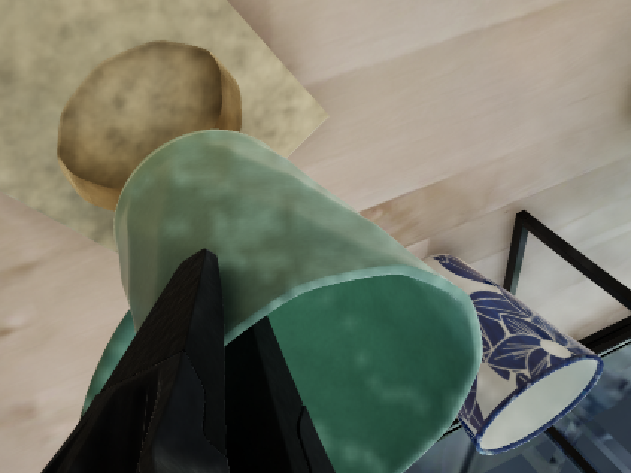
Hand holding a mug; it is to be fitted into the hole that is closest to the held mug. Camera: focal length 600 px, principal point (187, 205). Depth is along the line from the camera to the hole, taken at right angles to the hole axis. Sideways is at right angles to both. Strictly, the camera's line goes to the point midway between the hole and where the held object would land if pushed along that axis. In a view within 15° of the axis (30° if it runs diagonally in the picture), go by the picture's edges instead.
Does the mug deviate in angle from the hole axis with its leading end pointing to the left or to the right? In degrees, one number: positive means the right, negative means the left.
0
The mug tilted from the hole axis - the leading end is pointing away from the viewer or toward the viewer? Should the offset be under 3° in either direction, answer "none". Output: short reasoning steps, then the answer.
Leading end at (203, 212)
50 mm back along its center line: (252, 290)
If it were straight, that would be at (263, 304)
The difference has a component of 16.2 px toward the viewer
At about 1.86 px/mm, that's 16.2 / 1.86 = 8.7 mm
Its rear end leans asin(8.7 / 50) = 10° that way, so its leading end points away from the viewer
Answer: Away
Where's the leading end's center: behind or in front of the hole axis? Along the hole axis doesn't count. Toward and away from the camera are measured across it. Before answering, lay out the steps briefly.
Leading end at (203, 212), hole at (154, 135)
Gap along the axis ≈ 19.8 mm
Pushed straight in, it lands at (183, 183)
Its miss has a component of 56.8 px away from the viewer
Scale that way ≈ 2.0 px/mm
Offset = 56.8 / 2.0 = 28.4 mm
Answer: Behind
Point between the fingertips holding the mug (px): (209, 267)
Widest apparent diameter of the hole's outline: 196 px
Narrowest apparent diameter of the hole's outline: 160 px
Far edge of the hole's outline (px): (193, 194)
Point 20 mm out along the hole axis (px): (173, 163)
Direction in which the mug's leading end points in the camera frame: [-0.29, -0.48, 0.83]
